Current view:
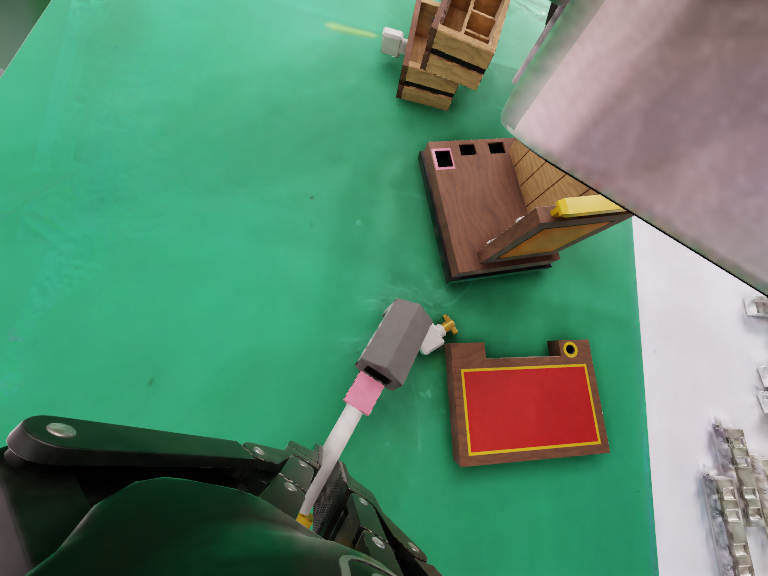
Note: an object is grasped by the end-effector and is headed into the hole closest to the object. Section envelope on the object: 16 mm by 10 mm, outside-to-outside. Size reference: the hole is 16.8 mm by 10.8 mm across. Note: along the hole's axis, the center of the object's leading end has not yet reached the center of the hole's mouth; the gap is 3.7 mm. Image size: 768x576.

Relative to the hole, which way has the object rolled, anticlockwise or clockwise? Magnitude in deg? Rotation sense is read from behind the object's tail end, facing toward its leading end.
Anticlockwise, 4°
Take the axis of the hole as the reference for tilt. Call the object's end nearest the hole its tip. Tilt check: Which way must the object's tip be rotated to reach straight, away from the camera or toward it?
The tip must be rotated 10° away from the camera.
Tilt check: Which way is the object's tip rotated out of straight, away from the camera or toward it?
The tip is rotated 10° toward the camera.
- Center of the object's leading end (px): (371, 378)
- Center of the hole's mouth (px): (377, 375)
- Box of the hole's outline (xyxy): [363, 365, 392, 385]
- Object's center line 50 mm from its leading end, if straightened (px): (321, 470)
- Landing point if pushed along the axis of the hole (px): (374, 373)
